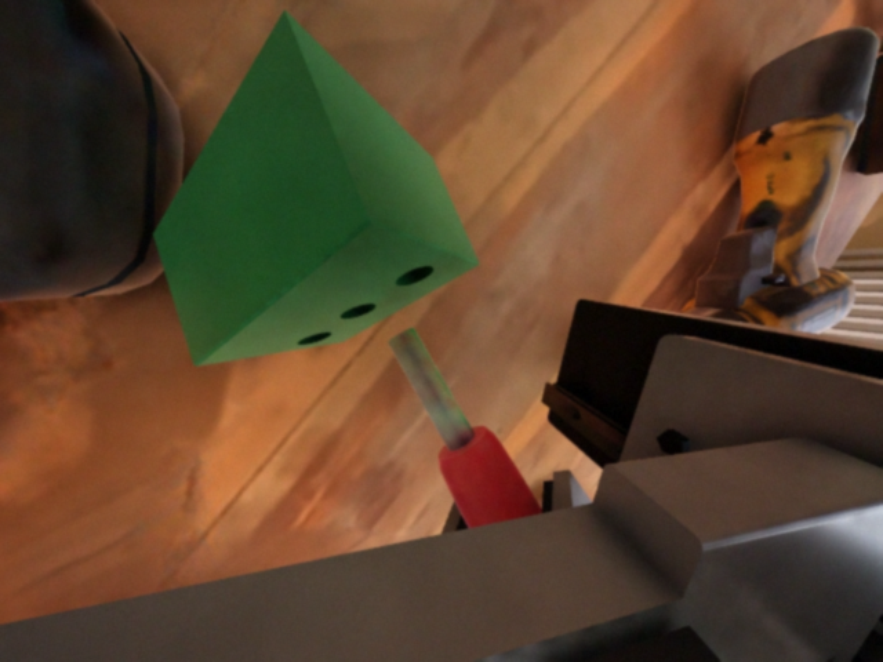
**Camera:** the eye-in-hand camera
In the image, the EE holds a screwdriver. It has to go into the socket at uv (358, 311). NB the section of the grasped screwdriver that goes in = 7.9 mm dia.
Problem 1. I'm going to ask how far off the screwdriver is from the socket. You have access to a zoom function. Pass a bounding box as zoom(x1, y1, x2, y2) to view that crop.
zoom(290, 230, 510, 450)
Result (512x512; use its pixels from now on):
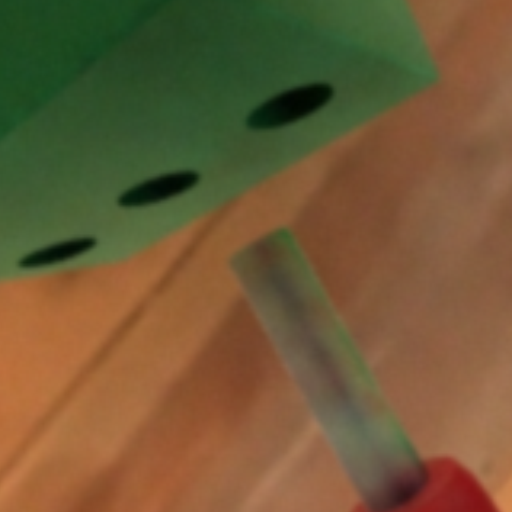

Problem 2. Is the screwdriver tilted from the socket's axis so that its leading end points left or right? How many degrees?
left, 8°

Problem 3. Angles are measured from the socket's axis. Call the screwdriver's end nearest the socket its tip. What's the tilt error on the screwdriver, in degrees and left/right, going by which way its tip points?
8° left

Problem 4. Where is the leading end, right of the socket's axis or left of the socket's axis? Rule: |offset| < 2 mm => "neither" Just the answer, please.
right

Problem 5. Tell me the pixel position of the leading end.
x=257, y=243

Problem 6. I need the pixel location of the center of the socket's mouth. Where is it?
x=159, y=189

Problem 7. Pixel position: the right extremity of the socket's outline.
x=200, y=175

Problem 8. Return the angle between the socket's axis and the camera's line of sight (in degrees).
74°

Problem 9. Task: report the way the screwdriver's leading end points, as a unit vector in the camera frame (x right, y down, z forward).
[-0.50, -0.86, 0.06]

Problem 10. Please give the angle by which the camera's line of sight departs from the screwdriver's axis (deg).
83°

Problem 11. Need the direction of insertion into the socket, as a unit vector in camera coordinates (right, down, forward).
[-0.38, -0.92, 0.10]

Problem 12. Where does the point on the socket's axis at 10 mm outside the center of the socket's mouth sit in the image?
x=191, y=273

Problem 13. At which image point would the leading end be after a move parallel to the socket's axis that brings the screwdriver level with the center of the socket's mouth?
x=225, y=164

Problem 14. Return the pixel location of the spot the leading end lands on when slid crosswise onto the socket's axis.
x=190, y=270
